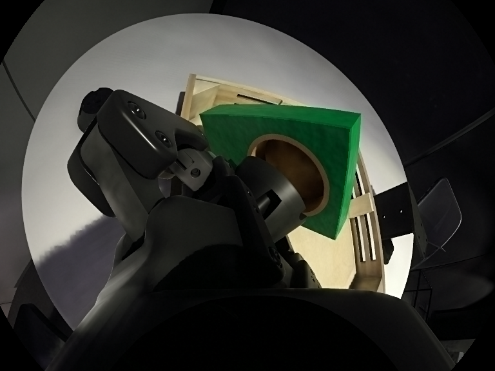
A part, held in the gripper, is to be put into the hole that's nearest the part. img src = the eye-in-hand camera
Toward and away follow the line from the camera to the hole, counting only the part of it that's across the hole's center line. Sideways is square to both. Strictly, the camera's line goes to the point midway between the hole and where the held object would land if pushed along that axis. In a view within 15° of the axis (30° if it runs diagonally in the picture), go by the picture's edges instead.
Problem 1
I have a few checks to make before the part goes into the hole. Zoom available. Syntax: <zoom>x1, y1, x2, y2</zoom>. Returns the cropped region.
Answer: <zoom>190, 100, 340, 250</zoom>
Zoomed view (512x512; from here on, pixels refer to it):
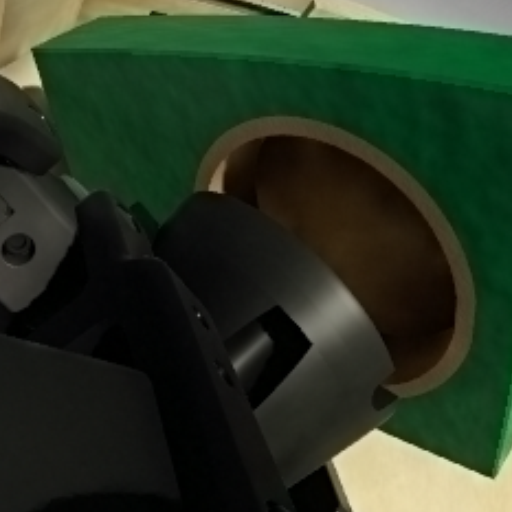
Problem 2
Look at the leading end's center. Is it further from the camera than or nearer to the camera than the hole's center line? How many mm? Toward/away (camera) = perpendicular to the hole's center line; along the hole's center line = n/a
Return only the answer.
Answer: 4.8 mm further
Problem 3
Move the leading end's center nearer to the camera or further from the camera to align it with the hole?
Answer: nearer
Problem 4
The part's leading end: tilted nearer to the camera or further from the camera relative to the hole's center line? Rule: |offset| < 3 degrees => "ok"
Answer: nearer
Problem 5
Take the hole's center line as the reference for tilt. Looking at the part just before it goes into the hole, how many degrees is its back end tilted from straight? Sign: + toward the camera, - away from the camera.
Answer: -14°
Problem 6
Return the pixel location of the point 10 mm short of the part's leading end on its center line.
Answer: [246, 345]
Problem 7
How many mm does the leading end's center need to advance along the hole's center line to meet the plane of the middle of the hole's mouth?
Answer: 12.0 mm
